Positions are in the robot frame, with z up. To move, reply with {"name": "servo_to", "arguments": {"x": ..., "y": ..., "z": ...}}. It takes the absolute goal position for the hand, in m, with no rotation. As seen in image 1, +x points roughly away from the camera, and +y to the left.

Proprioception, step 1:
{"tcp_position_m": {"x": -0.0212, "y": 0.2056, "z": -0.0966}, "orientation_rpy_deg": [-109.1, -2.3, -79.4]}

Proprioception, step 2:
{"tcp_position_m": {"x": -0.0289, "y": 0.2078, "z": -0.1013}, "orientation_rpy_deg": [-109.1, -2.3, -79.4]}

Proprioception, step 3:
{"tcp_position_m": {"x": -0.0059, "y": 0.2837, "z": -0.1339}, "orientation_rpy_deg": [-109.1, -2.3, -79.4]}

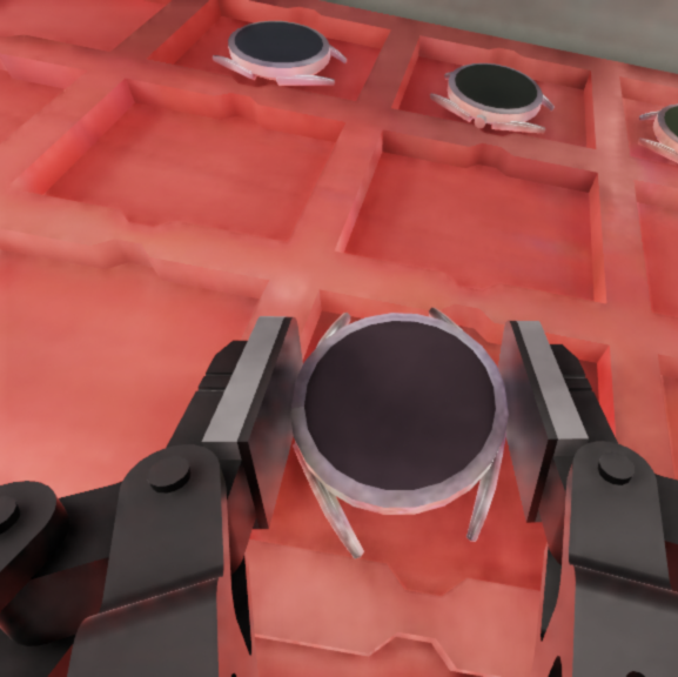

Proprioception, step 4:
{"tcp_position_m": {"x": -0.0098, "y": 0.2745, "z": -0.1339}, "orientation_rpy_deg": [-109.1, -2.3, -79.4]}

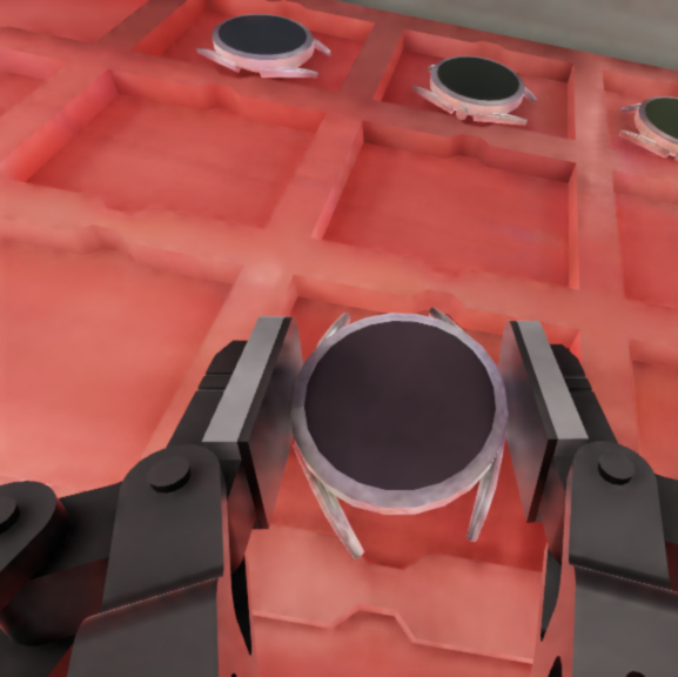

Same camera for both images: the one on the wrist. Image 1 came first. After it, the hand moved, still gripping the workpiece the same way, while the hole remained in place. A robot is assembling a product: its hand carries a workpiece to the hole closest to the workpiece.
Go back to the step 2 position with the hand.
{"name": "servo_to", "arguments": {"x": -0.0289, "y": 0.2078, "z": -0.1013}}
